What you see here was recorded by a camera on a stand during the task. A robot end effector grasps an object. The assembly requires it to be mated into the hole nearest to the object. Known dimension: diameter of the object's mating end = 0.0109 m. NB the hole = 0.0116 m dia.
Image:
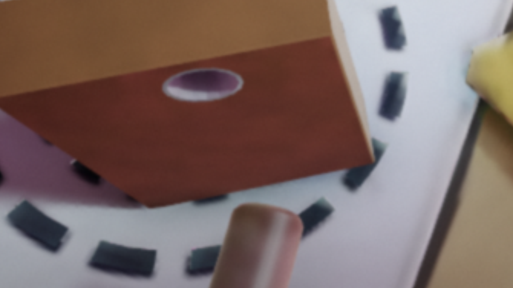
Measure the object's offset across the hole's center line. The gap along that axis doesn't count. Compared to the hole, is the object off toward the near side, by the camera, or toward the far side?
Toward the near side, 6.7 mm.
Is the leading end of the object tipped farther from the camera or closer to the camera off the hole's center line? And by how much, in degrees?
0 degrees
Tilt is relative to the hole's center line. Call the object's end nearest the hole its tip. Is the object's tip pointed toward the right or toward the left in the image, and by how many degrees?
Toward the right, 21°
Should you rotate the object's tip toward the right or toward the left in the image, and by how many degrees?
Toward the left, 21°
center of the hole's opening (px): (203, 85)
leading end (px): (269, 213)
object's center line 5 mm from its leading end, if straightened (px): (273, 245)
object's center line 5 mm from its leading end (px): (260, 245)
